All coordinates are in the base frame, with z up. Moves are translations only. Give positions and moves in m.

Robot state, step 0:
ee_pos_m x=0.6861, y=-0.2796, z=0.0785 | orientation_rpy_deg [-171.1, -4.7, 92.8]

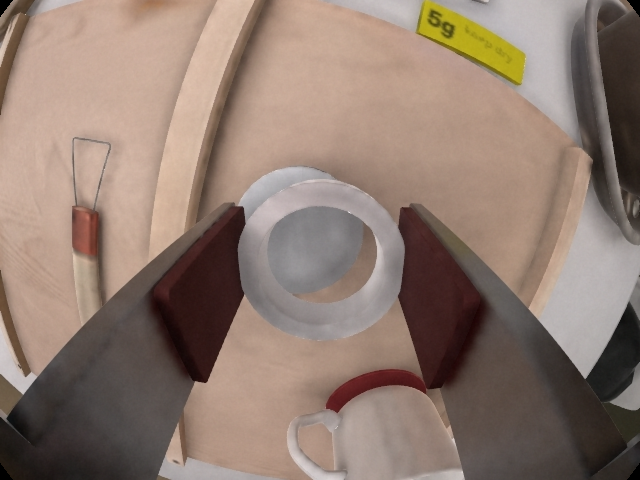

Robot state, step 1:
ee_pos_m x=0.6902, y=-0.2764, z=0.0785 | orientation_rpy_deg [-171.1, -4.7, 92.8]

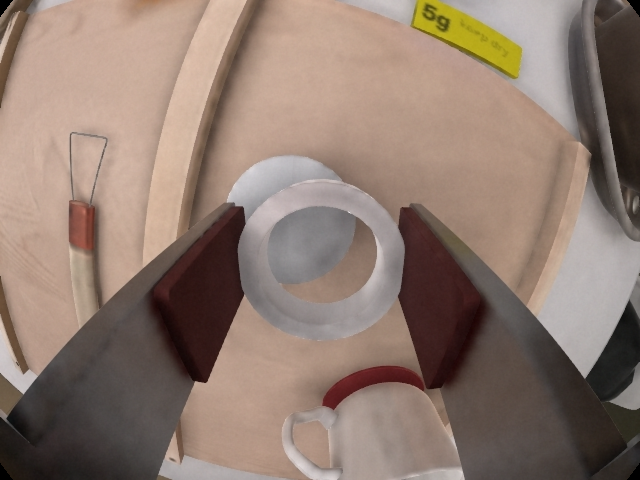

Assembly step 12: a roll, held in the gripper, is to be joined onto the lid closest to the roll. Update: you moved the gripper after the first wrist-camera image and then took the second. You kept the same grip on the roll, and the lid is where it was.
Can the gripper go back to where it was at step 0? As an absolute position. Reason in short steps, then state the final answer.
Now at x=0.6902, y=-0.2764, z=0.0785
Move by x=-0.0041, y=-0.0032, z=0.0000
x: 0.6902 - 0.0041 = 0.6861
y: -0.2764 - 0.0032 = -0.2796
z: 0.0785 + 0.0000 = 0.0785
Answer: x=0.6861, y=-0.2796, z=0.0785
